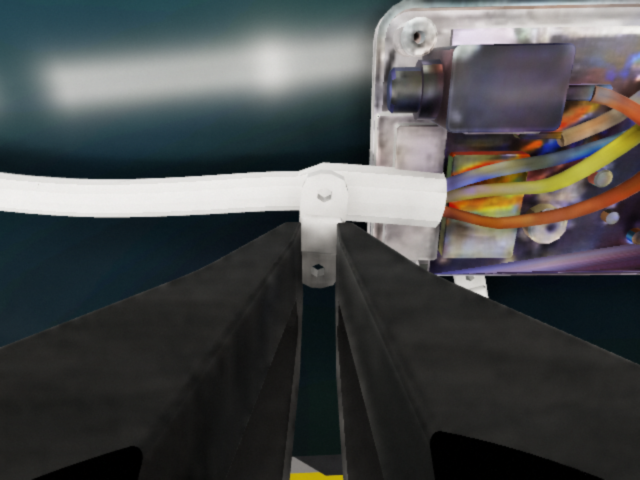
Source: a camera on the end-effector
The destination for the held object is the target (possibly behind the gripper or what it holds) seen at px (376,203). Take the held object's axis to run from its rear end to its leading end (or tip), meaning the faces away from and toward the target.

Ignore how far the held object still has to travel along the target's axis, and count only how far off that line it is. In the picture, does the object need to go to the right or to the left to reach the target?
It needs to go to the right.
